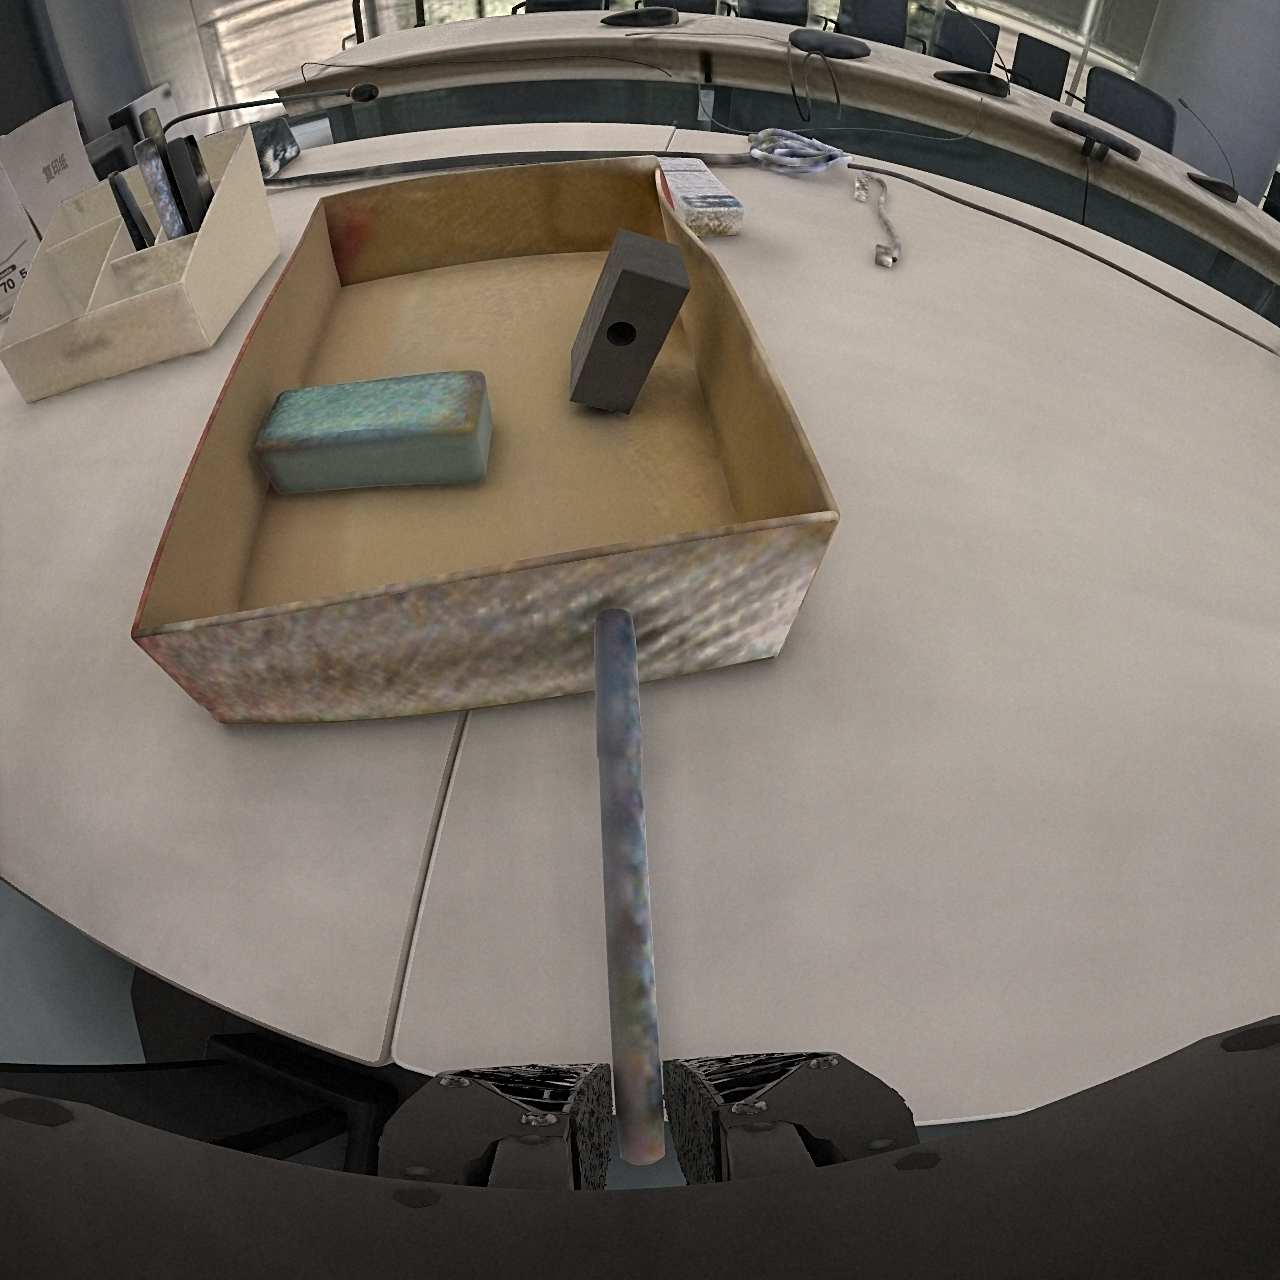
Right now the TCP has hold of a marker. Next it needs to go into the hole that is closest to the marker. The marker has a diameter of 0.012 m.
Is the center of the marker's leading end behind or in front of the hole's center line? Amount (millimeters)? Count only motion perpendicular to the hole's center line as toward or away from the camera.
behind, 4.2 mm

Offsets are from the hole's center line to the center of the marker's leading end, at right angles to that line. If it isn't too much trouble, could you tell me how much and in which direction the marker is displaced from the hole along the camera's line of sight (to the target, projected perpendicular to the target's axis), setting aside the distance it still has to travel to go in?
4.2 mm away from the camera
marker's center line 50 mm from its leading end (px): (621, 781)
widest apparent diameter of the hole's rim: 30 px
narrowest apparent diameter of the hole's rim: 24 px
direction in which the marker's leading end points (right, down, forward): [-0.06, -0.86, 0.51]
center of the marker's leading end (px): (613, 615)
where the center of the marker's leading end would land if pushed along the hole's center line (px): (604, 342)
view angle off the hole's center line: 33°
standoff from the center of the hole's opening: 140.1 mm
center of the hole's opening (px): (621, 334)
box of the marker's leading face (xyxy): [595, 605, 632, 625]
